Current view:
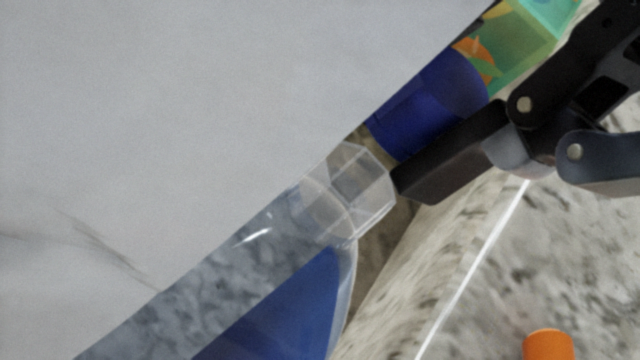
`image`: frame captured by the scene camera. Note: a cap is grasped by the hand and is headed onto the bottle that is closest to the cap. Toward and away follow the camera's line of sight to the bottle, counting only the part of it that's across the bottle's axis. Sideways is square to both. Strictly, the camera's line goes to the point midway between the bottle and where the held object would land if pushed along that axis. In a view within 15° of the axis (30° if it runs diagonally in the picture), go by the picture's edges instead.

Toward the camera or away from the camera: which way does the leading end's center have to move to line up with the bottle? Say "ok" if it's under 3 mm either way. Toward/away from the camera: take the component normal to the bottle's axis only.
Away

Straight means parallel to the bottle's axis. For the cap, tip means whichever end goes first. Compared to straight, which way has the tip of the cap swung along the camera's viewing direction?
Toward the camera

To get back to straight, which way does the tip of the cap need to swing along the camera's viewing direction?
Away from the camera

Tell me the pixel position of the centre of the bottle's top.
(359, 178)

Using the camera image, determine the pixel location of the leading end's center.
(401, 124)

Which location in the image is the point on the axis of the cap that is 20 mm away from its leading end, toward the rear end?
(449, 83)

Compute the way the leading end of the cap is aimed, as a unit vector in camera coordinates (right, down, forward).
[-0.61, 0.53, 0.59]

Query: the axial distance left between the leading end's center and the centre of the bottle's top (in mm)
26 mm

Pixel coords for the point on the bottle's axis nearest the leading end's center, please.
(416, 128)

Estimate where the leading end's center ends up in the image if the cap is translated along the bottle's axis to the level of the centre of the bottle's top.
(344, 175)

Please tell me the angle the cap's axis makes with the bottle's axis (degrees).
3°
